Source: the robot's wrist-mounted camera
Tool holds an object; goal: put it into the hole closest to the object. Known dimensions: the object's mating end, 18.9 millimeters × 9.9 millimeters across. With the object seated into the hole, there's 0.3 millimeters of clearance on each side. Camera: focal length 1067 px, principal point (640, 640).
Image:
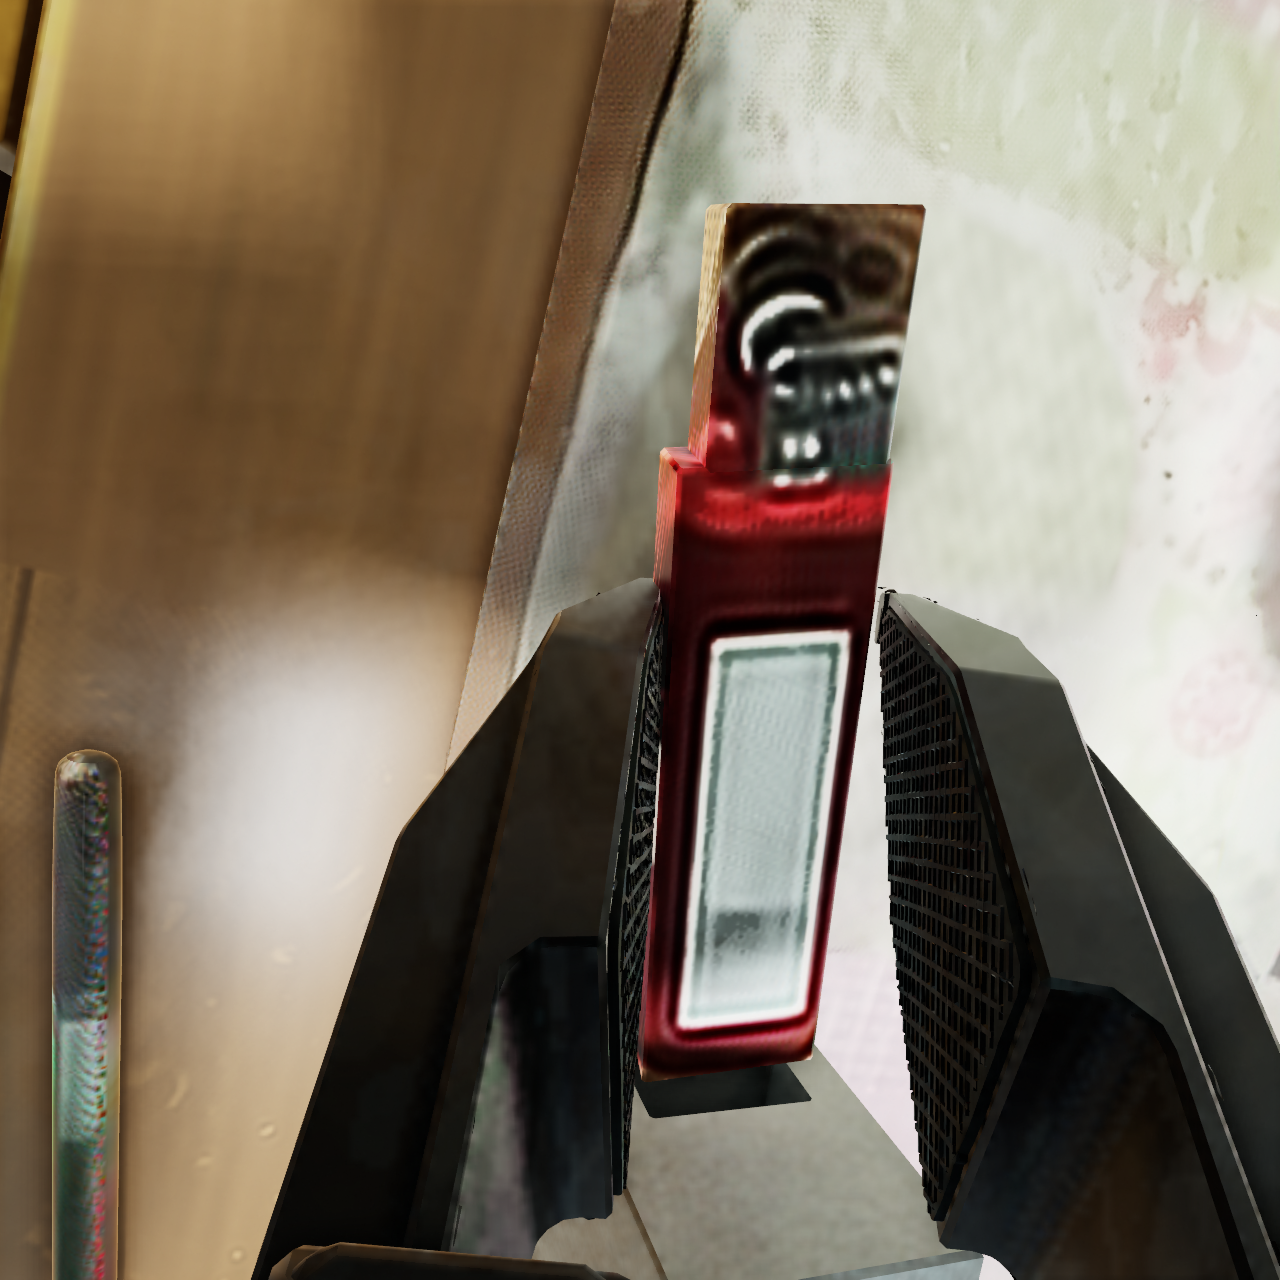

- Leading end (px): (718, 1046)
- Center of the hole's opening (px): (716, 1079)
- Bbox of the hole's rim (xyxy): [620, 1045, 814, 1118]
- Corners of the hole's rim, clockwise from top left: (620, 1059), (773, 1045), (814, 1100), (650, 1118)
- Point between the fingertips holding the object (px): (756, 603)
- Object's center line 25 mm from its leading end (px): (733, 855)
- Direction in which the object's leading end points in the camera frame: [-0.03, 0.93, 0.38]
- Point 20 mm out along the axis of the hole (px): (743, 916)
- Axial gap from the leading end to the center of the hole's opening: 4.3 mm
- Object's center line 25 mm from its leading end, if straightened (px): (753, 837)
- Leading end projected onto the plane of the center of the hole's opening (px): (713, 1080)

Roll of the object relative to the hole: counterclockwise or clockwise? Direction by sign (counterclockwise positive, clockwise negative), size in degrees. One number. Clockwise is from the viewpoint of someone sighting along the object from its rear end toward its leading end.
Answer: -9

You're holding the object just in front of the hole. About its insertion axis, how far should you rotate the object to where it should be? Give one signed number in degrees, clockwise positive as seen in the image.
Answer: -9°

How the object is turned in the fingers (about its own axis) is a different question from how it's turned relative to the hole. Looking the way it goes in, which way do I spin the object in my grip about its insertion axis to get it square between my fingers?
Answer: Clockwise

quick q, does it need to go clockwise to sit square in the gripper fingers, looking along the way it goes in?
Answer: yes

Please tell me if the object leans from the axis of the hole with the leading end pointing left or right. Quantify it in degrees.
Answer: 4° right

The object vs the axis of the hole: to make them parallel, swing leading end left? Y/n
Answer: Yes

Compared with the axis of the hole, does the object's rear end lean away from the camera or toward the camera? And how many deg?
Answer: 11° toward

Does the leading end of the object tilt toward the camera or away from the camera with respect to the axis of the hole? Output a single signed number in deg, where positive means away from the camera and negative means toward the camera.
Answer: 11

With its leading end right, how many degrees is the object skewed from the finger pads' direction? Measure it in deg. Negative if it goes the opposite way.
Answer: 0

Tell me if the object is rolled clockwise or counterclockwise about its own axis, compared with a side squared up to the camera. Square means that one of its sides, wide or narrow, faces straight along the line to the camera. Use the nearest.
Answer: Counterclockwise
